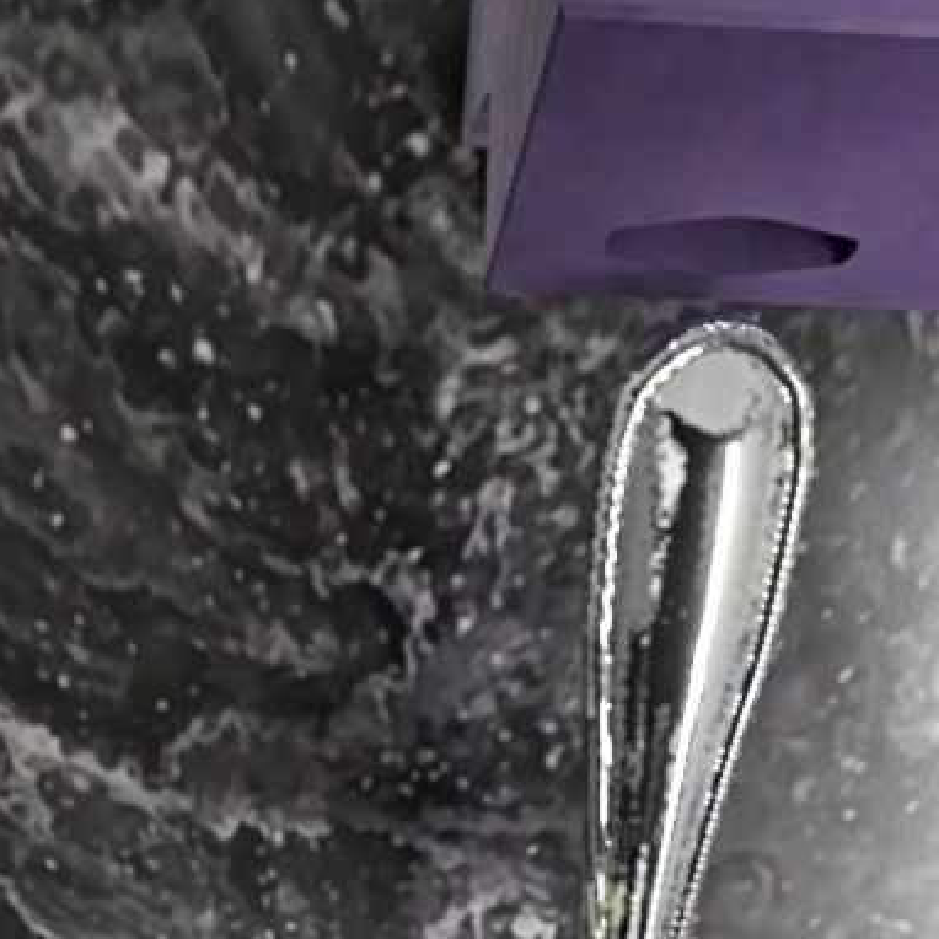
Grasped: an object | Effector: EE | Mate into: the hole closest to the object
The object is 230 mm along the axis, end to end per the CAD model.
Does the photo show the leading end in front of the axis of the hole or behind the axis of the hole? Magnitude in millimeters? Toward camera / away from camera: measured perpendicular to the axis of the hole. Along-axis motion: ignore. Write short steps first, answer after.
Leading end at x=724, y=315, hole at x=729, y=247
Gap along the axis ≈ 5.7 mm
Pushed straight in, it lands at x=728, y=246
Its miss has a component of 1.2 px toward the viewer
Scale that way ≈ 5.33 px/mm
Offset = 1.2 / 5.33 = 0.2 mm
=> 0.2 mm in front
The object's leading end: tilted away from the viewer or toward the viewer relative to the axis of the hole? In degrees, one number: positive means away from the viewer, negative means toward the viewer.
-26
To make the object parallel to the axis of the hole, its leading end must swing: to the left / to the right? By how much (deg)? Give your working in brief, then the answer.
Leading end at x=724, y=315
50 mm back along its center line: x=651, y=837
If it were straight, that would be at x=694, y=882
The difference has a component of 48.6 px to the left
At about 10.18 px/mm, that's 48.6 / 10.18 = 4.8 mm
Its rear end leans asin(4.8 / 50) = 6° that way, so its leading end points to the right
=> 6 degrees left
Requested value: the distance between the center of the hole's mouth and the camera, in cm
14.5 cm
